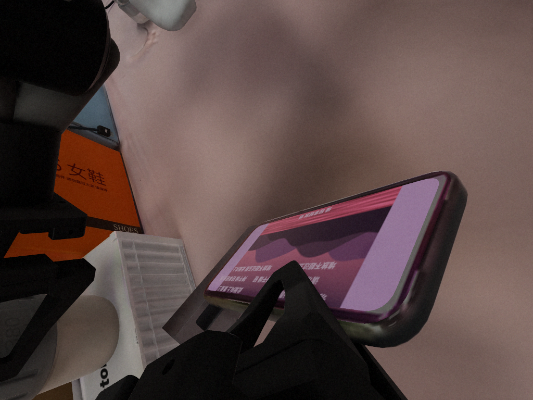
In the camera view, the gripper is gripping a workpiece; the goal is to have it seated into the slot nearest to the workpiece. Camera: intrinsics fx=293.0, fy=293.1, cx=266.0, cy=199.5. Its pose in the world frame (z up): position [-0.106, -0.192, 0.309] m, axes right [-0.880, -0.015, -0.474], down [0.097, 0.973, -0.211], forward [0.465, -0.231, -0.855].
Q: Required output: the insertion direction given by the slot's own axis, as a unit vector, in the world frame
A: [0.85, 0.00, -0.53]
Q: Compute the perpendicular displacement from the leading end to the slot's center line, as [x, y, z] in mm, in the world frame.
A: [-0.6, 17.8, -1.0]
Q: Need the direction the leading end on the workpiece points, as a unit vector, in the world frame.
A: [0.86, 0.02, -0.52]
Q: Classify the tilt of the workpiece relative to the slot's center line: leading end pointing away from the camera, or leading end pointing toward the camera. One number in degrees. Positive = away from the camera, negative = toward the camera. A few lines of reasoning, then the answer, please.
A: If it were straight, the workpiece would be seen about 23° from end-on
It's seen about 24° from end-on
Its tail end leans 24 - 23 = 1° away from the camera, so its leading end points toward the camera
So: -1
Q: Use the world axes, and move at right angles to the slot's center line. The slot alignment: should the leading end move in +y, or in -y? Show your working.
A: Move down in the image ≈ 17.8 mm, along [0.01, 1.00, 0.02]
Move away from the camera ≈ 1.6 mm, along [-0.53, 0.02, -0.85]
y: 17.8 × 1.0 + 1.6 × 0.02 = 17.8 mm
So: +y
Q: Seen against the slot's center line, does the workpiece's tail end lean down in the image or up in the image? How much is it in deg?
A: Up, 1 degree
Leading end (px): (234, 260)
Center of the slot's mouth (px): (234, 283)
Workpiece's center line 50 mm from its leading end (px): (265, 257)
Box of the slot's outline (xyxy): [194, 242, 267, 332]
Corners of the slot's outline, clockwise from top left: (259, 242), (267, 251), (205, 332), (194, 322)
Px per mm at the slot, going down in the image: 1.3
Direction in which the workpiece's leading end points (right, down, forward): [-0.51, 0.21, 0.84]
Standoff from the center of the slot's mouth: 0.6 mm
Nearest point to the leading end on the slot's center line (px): (234, 283)
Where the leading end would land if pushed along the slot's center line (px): (233, 260)
